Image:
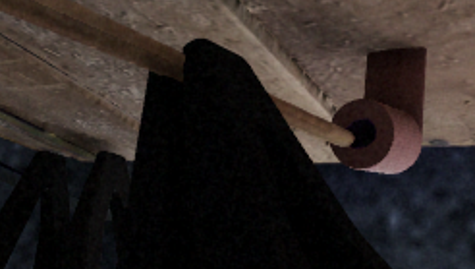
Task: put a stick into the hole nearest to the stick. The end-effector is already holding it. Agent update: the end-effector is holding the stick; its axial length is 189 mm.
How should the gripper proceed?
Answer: Tilt the stick's rear end 4° toward the bottom of the picture, pivoting on its leading end. Move the stick 2.0 mm toward the top of the picture. Then push it straight in.

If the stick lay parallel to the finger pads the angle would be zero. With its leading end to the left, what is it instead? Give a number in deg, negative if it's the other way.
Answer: 0

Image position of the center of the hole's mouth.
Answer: (360, 133)

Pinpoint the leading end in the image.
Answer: (345, 139)

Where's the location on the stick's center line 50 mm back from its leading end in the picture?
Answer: (240, 93)

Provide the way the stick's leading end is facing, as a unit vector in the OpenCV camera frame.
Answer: [0.43, 0.22, 0.87]

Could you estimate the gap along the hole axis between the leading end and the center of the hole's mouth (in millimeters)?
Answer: 5.9 mm

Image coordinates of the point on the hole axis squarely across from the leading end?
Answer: (350, 131)

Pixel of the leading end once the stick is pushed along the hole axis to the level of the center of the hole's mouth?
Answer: (355, 141)

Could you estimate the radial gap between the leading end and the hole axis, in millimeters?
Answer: 2.1 mm
